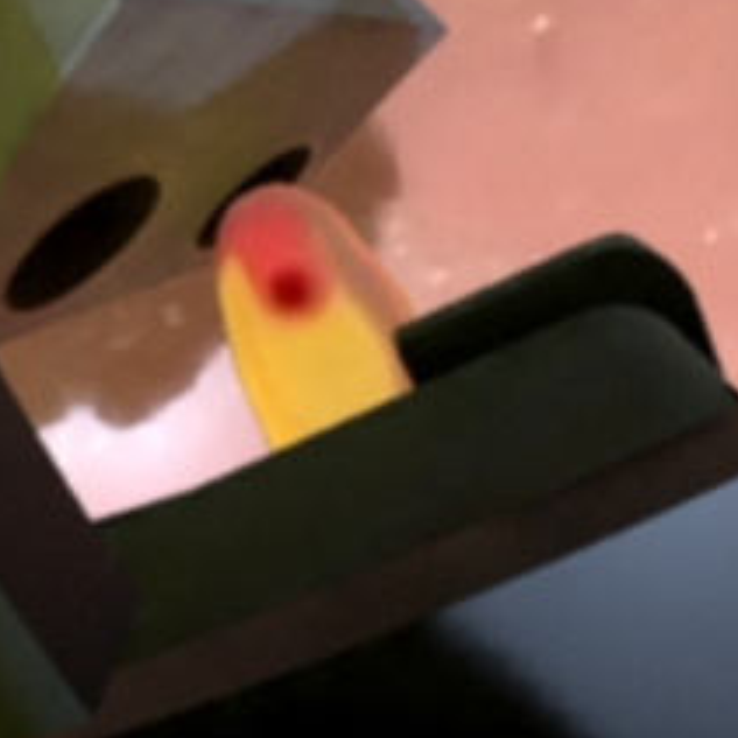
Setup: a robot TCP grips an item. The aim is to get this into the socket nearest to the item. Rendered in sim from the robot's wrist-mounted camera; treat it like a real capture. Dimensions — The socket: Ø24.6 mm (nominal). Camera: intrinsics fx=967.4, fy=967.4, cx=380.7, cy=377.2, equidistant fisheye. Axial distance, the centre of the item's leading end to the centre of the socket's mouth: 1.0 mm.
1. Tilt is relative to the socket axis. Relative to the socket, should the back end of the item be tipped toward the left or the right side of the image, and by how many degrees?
Toward the right side, 15 degrees
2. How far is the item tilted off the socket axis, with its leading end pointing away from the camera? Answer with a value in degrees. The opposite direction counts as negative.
9
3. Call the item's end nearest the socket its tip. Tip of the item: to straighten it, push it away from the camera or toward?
Toward
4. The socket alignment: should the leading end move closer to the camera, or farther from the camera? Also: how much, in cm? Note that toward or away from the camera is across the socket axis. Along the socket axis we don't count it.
Hard to tell from this view: probably between 0.30 cm closer and 0.70 cm farther. A closer look or another angle would help.
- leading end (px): (255, 197)
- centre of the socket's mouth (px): (254, 198)
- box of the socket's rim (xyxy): [195, 145, 312, 250]
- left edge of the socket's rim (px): (197, 249)
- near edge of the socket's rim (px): (240, 182)
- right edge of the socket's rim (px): (312, 148)
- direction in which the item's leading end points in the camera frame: [-0.43, -0.88, 0.18]
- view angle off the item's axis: 67 deg
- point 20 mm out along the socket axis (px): (336, 290)
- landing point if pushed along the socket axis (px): (250, 192)
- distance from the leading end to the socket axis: 0.43 cm
